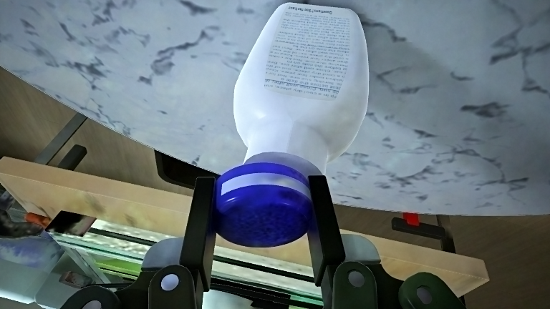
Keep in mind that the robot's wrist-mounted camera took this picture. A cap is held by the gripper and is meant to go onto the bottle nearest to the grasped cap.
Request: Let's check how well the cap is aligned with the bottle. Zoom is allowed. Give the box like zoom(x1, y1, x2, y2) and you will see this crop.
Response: zoom(140, 80, 360, 300)
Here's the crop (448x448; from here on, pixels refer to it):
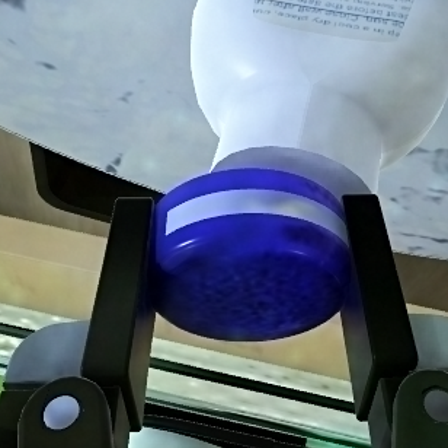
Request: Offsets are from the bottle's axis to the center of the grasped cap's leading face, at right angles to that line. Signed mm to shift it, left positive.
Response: -7.1 mm
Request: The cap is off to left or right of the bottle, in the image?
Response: Left
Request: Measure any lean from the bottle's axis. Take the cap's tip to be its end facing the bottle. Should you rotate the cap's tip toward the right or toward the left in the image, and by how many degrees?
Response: Toward the right, 13°
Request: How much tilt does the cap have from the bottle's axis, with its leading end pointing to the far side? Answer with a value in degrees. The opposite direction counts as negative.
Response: 3
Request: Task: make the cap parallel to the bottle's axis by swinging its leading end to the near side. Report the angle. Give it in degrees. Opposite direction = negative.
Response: 3
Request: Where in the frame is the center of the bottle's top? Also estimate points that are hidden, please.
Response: (289,204)
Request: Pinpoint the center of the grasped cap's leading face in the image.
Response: (248,229)
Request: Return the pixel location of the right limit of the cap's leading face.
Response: (344,234)
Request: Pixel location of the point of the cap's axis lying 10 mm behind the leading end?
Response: (249,272)
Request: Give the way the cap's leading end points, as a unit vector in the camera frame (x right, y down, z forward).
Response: [-0.04, -0.74, 0.67]
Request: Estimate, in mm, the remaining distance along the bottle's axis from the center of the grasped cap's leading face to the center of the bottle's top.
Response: 8.2 mm
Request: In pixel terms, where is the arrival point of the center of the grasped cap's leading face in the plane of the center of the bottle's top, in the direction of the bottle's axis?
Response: (256,198)
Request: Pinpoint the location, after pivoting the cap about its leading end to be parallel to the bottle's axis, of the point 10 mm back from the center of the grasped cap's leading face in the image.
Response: (237,272)
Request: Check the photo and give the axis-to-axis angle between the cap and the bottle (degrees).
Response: 13
